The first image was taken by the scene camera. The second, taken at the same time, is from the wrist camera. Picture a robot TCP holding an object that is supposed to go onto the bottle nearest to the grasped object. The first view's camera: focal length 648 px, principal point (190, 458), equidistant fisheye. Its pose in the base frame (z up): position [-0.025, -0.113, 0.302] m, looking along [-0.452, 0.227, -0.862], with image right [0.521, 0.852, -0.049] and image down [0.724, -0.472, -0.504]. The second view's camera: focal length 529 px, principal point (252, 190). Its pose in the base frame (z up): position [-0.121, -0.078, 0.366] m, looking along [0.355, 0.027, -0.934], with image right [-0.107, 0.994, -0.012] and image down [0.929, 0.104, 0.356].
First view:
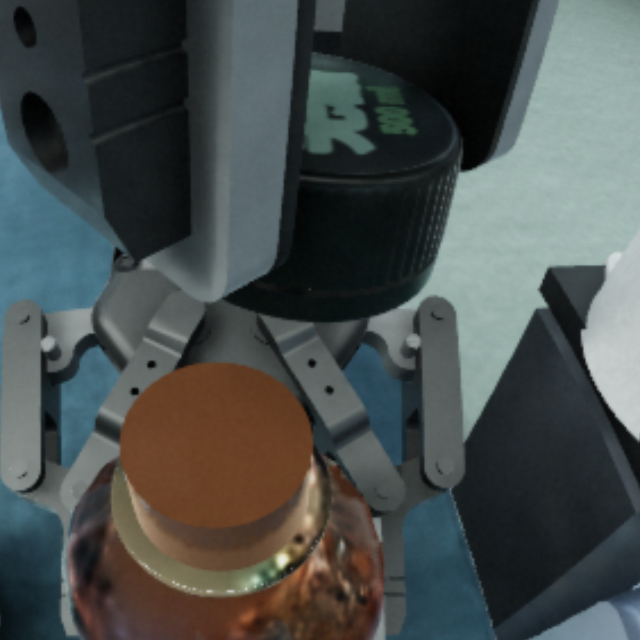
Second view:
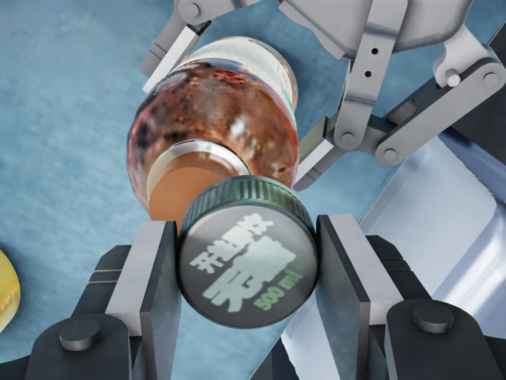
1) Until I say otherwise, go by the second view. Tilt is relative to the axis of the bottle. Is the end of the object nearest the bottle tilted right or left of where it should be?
left
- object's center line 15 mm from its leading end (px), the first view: (315, 109)
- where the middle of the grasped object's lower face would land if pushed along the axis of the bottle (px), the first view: (286, 362)
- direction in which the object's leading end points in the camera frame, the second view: [-0.05, -0.34, 0.94]
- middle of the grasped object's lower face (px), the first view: (299, 228)
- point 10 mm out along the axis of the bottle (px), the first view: (215, 392)
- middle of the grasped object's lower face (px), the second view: (246, 237)
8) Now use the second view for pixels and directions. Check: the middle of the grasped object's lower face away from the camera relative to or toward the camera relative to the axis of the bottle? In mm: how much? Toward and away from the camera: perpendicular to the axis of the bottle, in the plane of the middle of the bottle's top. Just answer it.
toward, 6.2 mm
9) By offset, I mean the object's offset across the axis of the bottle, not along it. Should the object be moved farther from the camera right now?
Yes
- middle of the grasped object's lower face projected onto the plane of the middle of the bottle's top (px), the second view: (248, 198)
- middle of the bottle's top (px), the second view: (193, 210)
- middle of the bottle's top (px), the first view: (216, 438)
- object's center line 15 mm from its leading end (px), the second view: (249, 268)
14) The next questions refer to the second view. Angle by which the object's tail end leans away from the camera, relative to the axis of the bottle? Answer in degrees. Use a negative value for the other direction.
-2
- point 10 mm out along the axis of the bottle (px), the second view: (189, 225)
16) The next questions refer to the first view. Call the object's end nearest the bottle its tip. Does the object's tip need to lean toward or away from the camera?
It needs to lean away from the camera.
